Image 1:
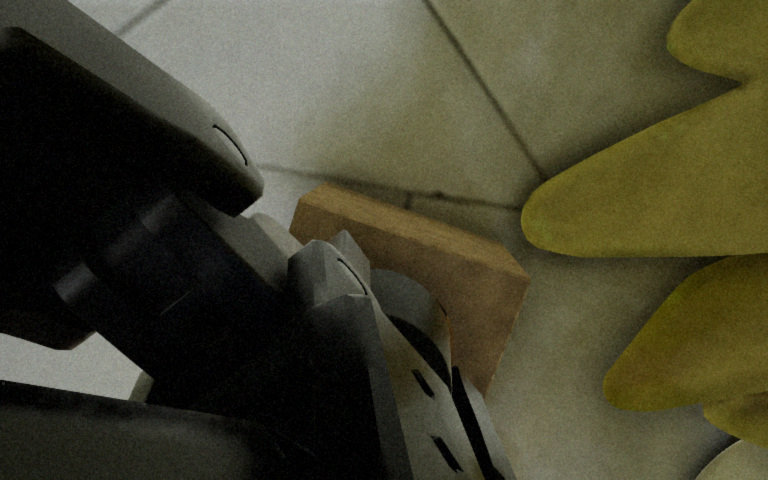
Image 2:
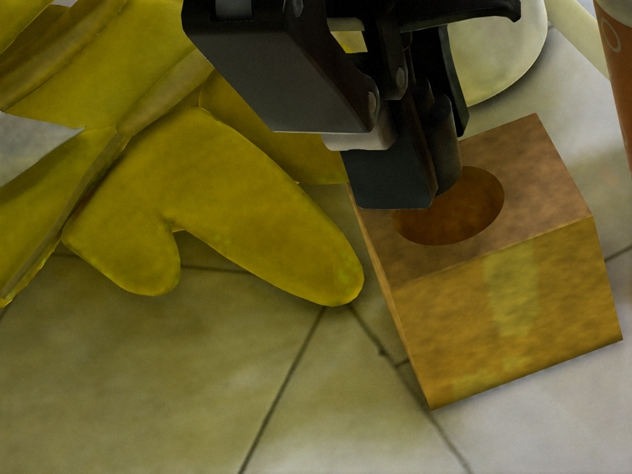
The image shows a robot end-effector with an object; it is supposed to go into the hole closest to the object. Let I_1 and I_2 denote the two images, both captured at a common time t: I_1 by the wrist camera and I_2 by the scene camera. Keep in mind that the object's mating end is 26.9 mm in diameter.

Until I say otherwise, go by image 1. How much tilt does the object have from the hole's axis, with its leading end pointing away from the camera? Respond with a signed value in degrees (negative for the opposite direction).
-5

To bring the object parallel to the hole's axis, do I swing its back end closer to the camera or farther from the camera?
closer

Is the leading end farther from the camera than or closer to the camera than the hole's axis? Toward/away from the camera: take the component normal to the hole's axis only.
closer

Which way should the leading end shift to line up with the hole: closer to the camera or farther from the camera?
farther

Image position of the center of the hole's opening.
[375, 347]

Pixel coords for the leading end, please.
[374, 338]

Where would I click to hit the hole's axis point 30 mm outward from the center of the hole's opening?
[367, 401]

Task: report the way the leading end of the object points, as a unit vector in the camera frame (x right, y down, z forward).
[0.05, -0.23, 0.97]

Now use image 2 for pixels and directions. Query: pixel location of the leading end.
[413, 173]

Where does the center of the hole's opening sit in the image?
[447, 204]

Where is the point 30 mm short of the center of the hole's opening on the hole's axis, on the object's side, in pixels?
[423, 123]

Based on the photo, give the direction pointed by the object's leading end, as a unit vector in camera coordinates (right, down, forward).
[0.18, 0.75, 0.63]

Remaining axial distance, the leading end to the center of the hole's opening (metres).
0.0162 m

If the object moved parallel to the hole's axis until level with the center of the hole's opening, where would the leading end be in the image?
[427, 216]

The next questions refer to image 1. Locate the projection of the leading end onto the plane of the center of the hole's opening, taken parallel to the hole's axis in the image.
[378, 316]
